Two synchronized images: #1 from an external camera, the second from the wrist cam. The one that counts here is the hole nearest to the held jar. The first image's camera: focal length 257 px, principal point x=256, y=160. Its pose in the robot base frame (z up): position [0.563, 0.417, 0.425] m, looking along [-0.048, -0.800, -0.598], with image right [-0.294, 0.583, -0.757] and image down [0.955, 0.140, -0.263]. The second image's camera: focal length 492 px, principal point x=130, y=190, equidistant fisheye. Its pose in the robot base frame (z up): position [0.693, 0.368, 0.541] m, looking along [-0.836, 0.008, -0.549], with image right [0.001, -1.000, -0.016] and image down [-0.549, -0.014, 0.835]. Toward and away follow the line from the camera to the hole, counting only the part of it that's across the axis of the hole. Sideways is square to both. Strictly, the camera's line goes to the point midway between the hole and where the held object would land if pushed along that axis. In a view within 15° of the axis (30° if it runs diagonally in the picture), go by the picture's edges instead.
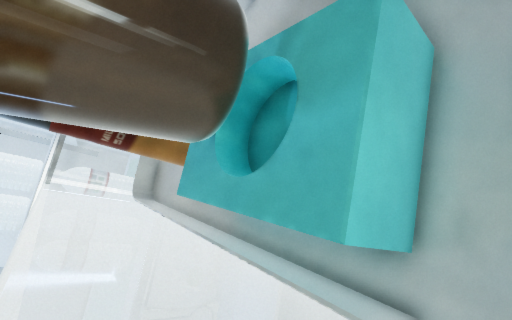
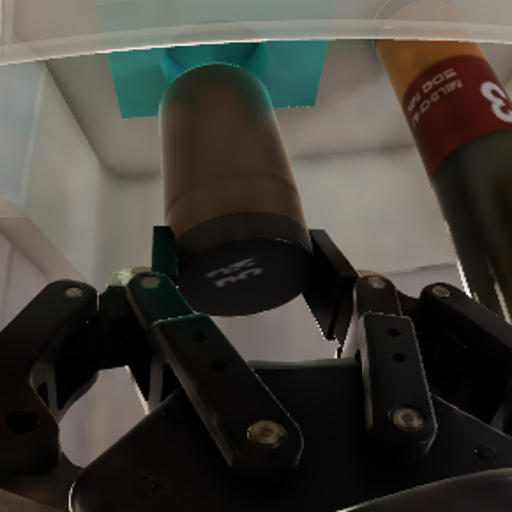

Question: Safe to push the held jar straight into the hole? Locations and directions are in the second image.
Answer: No. Swing the held jar's rear end 2.4° left and 8.9° away from the camera, pivoting on its leading end. Move the held jar 3 mm right and 7 mm towards the camera. Then guide it straight in.
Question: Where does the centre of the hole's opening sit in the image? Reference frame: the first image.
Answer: x=249, y=115
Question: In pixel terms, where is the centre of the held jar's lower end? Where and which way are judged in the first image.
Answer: x=213, y=74
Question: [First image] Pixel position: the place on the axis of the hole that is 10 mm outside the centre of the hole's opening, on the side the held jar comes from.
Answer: x=228, y=105
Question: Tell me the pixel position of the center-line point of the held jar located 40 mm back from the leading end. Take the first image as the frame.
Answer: x=71, y=26
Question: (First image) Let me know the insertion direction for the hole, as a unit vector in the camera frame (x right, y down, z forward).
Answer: [0.76, 0.26, 0.60]
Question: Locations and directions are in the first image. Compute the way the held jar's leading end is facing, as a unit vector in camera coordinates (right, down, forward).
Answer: [0.80, 0.11, 0.59]
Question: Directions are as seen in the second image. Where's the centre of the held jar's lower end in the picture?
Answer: x=213, y=104
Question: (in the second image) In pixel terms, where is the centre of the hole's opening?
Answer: x=215, y=62
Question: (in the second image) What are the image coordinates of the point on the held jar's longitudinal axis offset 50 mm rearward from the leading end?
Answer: x=228, y=187
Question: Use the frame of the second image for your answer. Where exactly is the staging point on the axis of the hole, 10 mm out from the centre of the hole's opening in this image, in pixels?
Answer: x=217, y=77
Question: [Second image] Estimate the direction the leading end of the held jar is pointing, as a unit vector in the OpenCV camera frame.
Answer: [0.01, -0.74, 0.68]
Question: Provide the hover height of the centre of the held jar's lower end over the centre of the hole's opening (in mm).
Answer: 20 mm
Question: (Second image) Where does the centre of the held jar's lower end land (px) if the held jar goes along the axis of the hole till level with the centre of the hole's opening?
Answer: x=209, y=73
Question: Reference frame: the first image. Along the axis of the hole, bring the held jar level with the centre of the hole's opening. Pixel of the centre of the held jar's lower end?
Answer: x=257, y=98
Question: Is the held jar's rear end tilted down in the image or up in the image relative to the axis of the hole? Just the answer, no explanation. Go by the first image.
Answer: down
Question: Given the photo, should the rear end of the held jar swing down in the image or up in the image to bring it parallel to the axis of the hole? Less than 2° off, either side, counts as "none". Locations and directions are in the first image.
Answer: up
